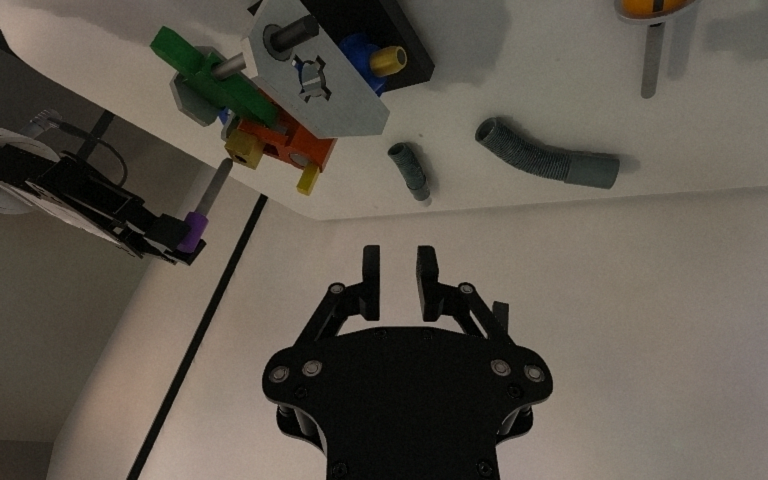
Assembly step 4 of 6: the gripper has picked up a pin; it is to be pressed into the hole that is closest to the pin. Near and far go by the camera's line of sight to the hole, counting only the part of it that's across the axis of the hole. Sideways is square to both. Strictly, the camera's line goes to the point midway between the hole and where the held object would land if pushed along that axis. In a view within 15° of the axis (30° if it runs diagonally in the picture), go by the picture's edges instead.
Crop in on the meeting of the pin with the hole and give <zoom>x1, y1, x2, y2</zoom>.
<zoom>180, 110, 280, 210</zoom>
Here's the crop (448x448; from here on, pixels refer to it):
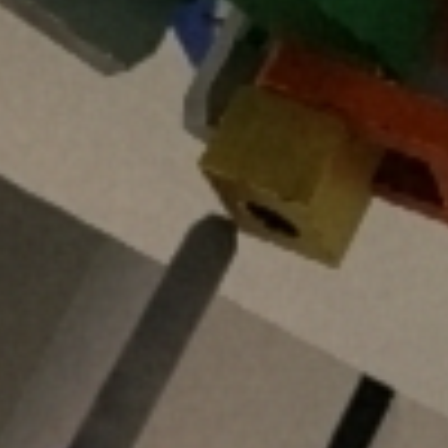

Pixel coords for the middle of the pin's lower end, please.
(222, 222)

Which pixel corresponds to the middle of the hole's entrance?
(269, 219)

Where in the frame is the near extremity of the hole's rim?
(274, 212)

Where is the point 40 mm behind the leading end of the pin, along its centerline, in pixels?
(118, 414)

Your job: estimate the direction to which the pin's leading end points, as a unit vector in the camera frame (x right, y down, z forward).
[0.18, -0.85, 0.49]

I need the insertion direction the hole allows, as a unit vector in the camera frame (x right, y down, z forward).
[0.32, -0.91, 0.26]

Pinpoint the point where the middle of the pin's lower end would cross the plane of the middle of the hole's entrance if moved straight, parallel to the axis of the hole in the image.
(228, 211)

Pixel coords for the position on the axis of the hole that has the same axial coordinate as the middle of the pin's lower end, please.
(264, 230)

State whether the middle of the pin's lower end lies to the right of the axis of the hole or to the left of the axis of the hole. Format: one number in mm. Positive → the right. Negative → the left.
-6

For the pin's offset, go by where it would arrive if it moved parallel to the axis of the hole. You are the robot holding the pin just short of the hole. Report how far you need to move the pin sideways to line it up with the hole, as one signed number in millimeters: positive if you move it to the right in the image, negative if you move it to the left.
+6 mm

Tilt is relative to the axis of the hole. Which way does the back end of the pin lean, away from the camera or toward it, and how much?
Toward the camera, 16 degrees.

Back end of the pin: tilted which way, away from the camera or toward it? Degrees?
Toward the camera, 16°

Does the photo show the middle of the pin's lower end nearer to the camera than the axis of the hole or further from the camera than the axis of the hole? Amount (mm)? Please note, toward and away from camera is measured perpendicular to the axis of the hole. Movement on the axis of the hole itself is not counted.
Unclear from this view: somewhere between 1 mm further and 11 mm further. I'd look again from closer, or from another side.
